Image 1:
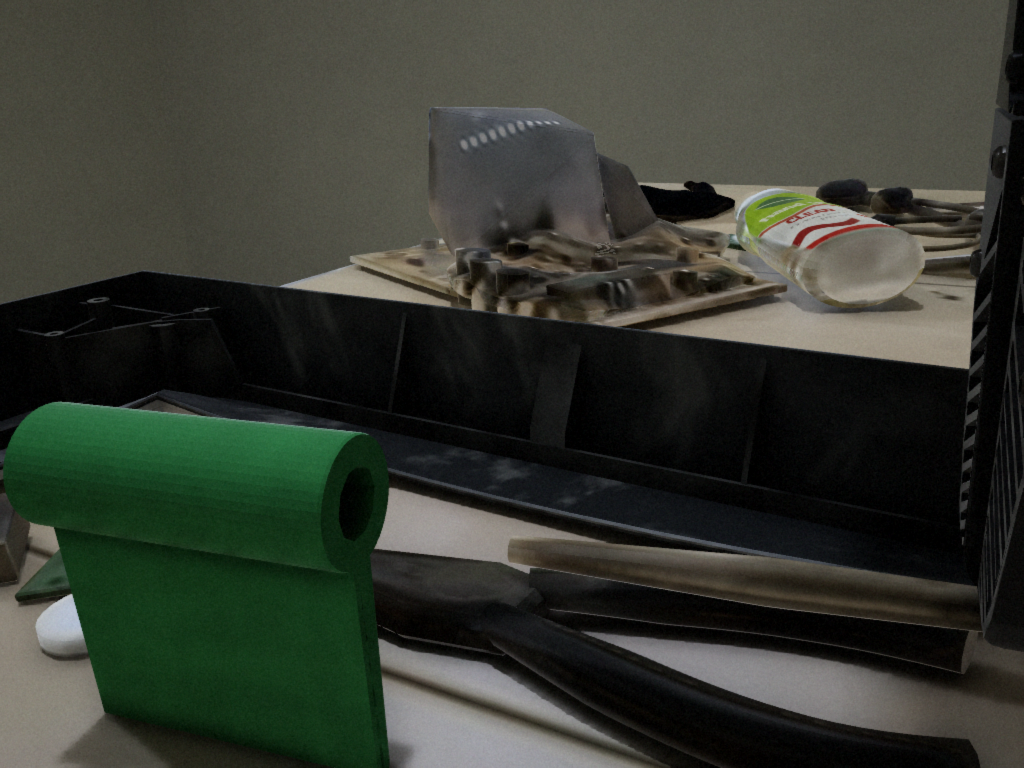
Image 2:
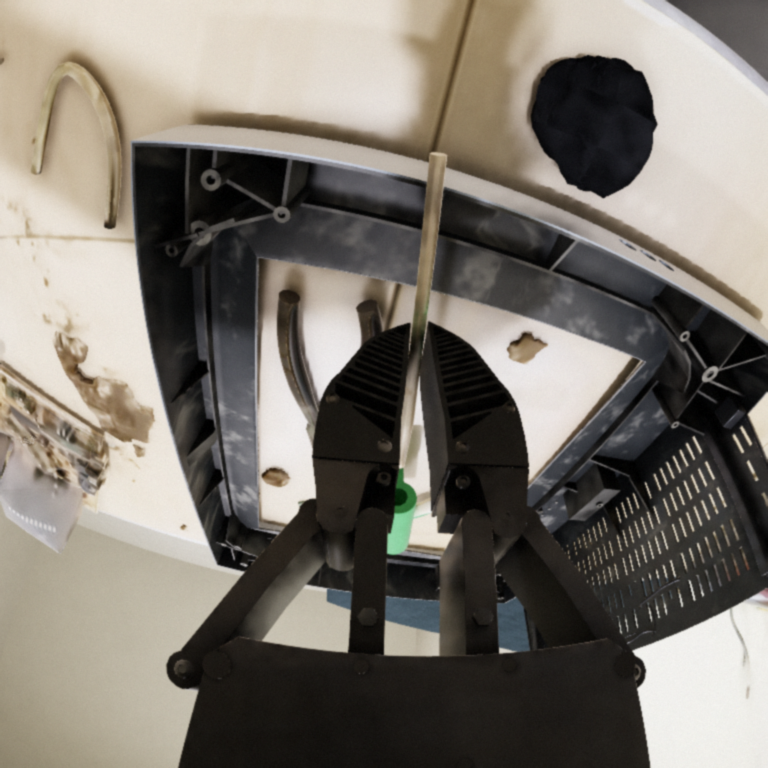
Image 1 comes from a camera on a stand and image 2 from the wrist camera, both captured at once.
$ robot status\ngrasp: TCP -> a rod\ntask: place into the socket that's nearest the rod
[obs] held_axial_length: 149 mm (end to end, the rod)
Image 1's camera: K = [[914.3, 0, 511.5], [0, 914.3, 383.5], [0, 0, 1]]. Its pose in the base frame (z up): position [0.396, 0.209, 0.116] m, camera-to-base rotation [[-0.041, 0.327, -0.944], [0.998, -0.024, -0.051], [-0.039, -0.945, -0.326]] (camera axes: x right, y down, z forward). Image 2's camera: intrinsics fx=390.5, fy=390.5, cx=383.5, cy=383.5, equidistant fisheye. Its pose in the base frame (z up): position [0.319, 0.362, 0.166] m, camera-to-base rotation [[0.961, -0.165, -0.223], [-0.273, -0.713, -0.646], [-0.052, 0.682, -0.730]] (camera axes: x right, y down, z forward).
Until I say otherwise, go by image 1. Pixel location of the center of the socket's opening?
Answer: (357, 502)

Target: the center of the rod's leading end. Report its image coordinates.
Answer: (512, 549)

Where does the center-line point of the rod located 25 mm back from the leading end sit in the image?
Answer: (680, 570)

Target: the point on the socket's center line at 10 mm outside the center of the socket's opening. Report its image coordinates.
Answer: (415, 510)

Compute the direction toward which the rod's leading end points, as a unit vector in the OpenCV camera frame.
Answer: [-0.93, -0.06, 0.36]

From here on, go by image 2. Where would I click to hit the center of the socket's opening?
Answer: (397, 496)

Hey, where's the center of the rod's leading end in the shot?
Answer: (400, 465)

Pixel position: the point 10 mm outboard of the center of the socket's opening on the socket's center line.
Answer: (398, 487)

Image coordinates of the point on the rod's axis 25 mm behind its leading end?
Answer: (404, 435)

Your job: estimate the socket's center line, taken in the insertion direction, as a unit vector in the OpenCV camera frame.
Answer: [-0.02, 0.73, 0.68]

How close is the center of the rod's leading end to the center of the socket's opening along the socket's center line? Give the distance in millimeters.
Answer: 26 mm

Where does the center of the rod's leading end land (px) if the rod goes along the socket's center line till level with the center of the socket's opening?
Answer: (398, 490)

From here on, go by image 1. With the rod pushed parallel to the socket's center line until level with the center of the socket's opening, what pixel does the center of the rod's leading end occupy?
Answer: (359, 527)

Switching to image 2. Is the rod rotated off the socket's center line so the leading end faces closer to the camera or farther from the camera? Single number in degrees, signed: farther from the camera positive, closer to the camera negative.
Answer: +1

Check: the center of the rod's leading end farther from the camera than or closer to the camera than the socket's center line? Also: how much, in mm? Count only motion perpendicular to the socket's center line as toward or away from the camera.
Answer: 4 mm farther

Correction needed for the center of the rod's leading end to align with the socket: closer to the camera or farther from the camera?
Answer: Closer

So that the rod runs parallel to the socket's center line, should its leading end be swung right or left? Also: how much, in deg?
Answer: 1° right

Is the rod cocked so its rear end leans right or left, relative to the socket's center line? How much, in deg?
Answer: 1° right
